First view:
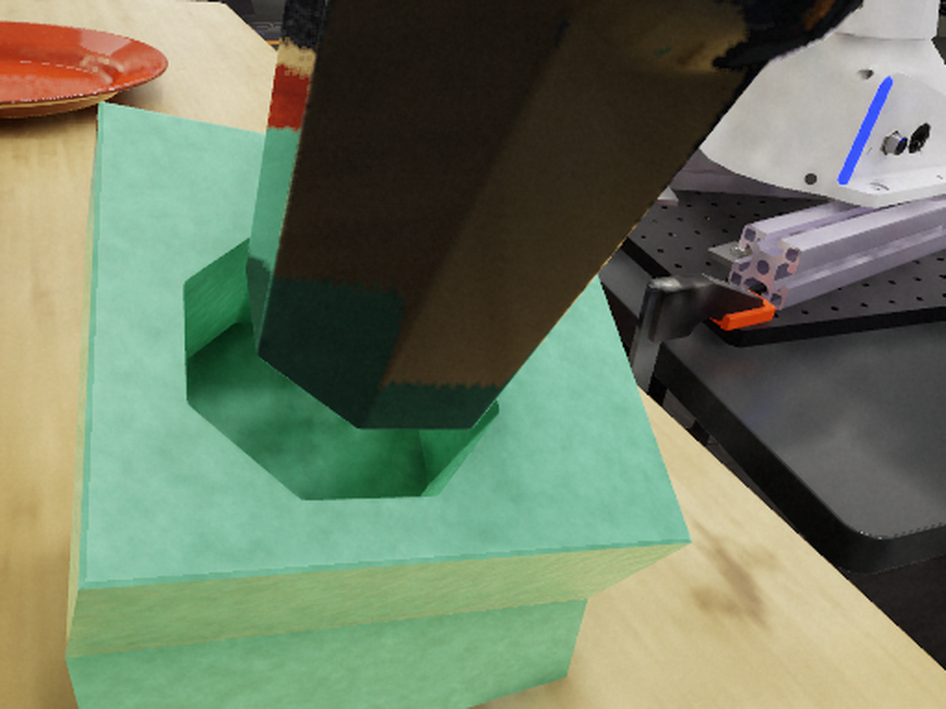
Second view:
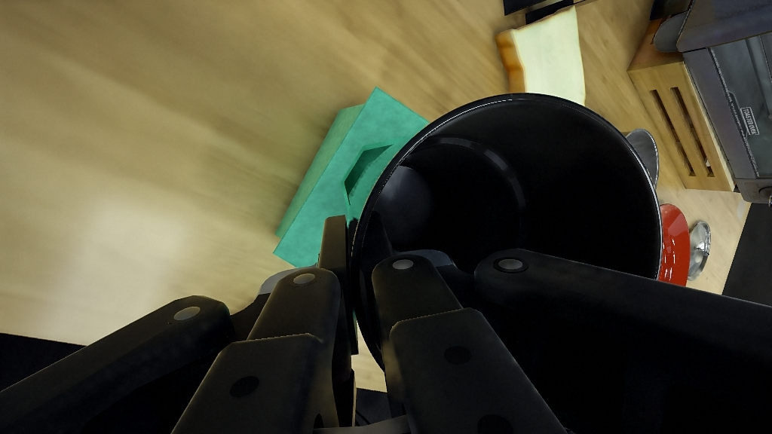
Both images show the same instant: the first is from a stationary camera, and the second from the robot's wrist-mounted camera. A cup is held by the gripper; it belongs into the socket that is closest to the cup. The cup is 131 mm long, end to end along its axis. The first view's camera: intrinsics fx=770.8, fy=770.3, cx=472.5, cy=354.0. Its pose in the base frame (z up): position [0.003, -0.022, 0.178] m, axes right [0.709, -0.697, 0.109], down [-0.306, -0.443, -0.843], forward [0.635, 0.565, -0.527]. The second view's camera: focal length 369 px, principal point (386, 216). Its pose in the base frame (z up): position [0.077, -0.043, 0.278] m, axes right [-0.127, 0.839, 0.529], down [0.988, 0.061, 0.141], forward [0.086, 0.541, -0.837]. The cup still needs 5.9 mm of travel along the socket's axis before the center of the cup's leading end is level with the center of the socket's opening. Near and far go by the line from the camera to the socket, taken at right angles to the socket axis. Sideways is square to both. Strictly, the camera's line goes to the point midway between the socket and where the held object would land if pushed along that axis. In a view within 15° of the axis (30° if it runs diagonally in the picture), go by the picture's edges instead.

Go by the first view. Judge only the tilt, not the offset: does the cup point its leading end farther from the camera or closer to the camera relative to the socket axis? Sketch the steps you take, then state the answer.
Leading end at (386, 321)
50 mm back along its center line: (489, 93)
If it were straight, that would be at (509, 127)
The difference has a component of 20.7 px farther from the camera
At about 3.79 px/mm, that's 20.7 / 3.79 = 5.5 mm
Its tail end leans asin(5.5 / 50) = 6° that way, so its leading end points closer to the camera
=> closer
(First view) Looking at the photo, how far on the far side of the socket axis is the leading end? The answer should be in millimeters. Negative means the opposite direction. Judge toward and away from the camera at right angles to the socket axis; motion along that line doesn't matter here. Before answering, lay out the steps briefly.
Leading end at (386, 321), socket at (350, 350)
Gap along the axis ≈ 5.9 mm
Pushed straight in, it lands at (375, 338)
Its miss has a component of 23.3 px farther from the camera
Scale that way ≈ 4.06 px/mm
Offset = 23.3 / 4.06 = 5.7 mm
=> 5.7
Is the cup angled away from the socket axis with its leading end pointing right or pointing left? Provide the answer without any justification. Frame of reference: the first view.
right
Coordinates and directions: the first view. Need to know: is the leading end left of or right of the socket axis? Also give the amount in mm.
2.9 mm right
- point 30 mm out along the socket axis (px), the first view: (409, 253)
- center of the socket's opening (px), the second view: (395, 191)
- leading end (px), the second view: (395, 203)
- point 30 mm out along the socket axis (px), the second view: (400, 192)
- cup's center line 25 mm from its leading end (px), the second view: (406, 208)
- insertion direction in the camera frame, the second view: [-0.06, -0.09, 0.99]
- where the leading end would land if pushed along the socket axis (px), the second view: (394, 202)
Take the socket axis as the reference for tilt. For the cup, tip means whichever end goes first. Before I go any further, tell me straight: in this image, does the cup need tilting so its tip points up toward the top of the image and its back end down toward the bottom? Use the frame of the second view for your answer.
No
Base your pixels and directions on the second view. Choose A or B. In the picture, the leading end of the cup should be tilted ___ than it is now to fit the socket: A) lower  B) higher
A
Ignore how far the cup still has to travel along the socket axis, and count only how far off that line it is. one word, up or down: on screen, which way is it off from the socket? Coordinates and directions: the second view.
down
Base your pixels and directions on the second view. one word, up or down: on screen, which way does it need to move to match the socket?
up
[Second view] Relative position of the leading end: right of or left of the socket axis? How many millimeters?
0.3 mm left
